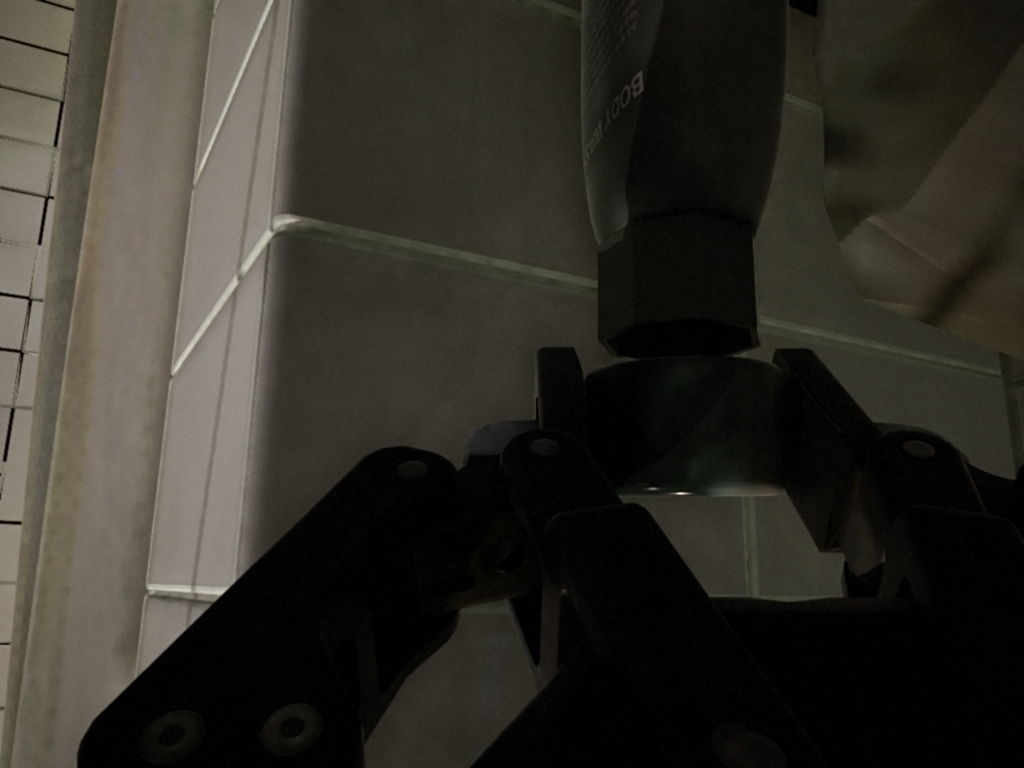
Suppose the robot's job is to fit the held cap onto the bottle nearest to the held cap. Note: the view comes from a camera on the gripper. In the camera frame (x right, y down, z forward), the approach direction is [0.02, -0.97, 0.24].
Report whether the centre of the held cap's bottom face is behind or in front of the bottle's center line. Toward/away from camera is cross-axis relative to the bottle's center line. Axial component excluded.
in front
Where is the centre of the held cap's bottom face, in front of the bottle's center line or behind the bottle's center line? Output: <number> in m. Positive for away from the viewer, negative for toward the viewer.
-0.0055
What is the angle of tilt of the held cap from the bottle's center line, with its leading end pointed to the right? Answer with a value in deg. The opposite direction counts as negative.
0
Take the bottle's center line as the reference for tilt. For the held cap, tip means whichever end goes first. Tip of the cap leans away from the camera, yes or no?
No
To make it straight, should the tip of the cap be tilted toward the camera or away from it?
The tip should be tilted 7° away from the camera.
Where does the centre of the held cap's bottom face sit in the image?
[681, 368]
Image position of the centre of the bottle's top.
[680, 343]
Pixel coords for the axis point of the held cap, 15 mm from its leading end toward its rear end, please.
[683, 450]
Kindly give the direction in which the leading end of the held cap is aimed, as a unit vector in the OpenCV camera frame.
[0.00, -0.99, 0.11]
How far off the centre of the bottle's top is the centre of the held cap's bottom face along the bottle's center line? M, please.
0.0065 m
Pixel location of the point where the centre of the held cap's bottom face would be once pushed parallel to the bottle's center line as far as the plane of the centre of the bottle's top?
[680, 335]
